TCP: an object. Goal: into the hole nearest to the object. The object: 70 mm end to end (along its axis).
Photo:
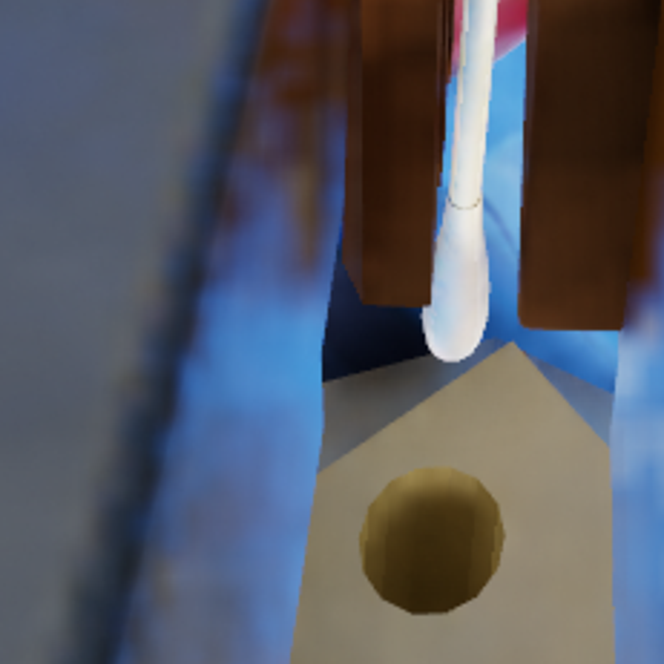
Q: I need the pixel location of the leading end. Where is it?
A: [452, 344]
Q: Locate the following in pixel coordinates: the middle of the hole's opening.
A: [432, 537]
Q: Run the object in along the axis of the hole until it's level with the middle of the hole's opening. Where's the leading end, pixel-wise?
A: [437, 513]
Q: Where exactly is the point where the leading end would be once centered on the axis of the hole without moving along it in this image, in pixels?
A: [447, 366]
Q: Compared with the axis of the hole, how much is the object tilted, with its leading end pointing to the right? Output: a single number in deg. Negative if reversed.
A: 0
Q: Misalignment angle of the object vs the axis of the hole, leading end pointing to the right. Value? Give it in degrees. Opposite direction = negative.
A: 0
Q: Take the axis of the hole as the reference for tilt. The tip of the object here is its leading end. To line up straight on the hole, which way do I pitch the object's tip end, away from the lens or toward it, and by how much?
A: Toward the lens, 7°
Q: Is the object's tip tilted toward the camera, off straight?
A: No.
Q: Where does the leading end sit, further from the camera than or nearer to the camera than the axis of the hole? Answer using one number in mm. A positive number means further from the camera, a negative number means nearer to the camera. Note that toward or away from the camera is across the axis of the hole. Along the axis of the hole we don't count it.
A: +2
